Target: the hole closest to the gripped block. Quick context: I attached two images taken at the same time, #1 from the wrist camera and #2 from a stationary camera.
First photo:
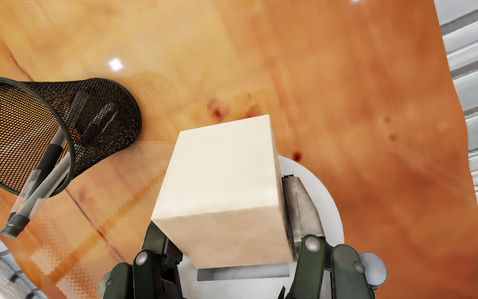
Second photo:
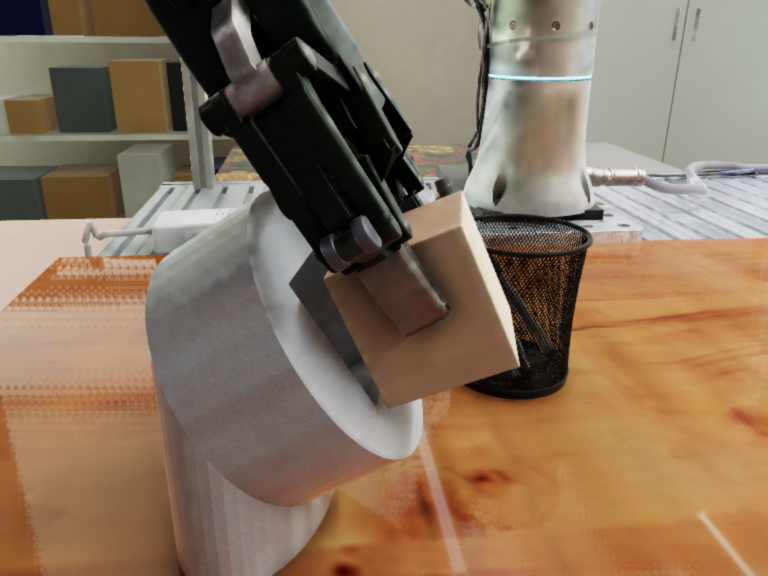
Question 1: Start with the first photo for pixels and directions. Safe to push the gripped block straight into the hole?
No. Tilt the gripped block's rear end 9 deg toward the bottom of the picture, pivoting on its leading end. Move the gripped block 5 mm to the left and 3 mm toward the bottom of the picture. Then push it straight in.
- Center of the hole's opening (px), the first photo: x=241, y=227
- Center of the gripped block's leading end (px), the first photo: x=244, y=217
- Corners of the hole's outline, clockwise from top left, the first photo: x=205, y=191, x=278, y=182, x=290, y=276, x=196, y=281
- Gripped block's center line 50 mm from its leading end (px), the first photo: x=222, y=169
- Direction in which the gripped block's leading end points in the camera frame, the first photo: [0.25, 0.71, 0.66]
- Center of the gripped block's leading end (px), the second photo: x=365, y=317
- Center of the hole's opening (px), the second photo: x=346, y=317
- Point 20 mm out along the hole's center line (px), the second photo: x=382, y=297
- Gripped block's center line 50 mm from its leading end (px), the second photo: x=470, y=279
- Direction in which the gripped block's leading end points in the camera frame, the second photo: [-0.91, 0.34, 0.25]
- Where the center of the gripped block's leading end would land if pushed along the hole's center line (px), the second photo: x=348, y=327
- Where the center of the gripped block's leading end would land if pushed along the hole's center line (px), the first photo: x=247, y=223

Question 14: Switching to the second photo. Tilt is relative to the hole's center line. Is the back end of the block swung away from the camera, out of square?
Yes

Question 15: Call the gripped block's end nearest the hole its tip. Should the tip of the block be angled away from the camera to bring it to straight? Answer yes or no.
yes

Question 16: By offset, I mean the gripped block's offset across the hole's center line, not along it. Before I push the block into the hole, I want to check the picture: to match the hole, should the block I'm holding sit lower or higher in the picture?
higher

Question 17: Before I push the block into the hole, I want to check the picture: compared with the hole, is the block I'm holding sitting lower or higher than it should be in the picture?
lower
